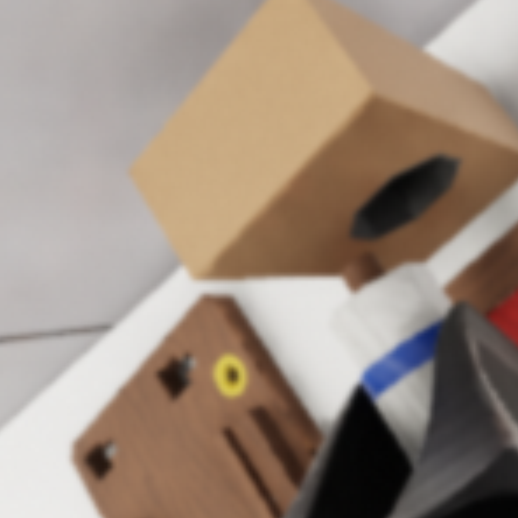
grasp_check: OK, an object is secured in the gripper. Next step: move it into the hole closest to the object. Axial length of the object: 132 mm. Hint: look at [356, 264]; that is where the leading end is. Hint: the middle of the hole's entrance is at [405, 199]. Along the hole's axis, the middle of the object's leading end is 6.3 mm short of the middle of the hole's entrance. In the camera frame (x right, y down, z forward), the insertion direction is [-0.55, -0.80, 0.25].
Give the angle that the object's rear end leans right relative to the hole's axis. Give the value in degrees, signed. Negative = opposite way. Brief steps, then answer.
Leading end at [356, 264]
20 mm back along its center line: [404, 339]
If it were straight, that would be at [405, 337]
The difference has a component of 2.6 px left
At about 4.59 px/mm, that's 2.6 / 4.59 = 0.6 mm
Its rear end leans asin(0.6 / 20) = 2° that way, so its leading end points right
=> -2
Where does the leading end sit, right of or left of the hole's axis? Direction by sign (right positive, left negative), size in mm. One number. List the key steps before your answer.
Leading end at [356, 264], hole at [405, 199]
Gap along the axis ≈ 6.3 mm
Pushed straight in, it lands at [342, 242]
Its miss has a component of 76.6 px left
Scale that way ≈ 4.43 px/mm
Offset = 76.6 / 4.43 = 17.3 mm
=> -17.3
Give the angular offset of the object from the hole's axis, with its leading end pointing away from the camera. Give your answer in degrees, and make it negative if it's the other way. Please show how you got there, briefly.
If it were straight, the object would be seen about 71° from end-on
It's seen about 75° from end-on
Its rear end leans 75 - 71 = 4° away from the camera, so its leading end points toward the camera
=> -4
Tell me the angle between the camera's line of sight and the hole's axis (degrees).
69
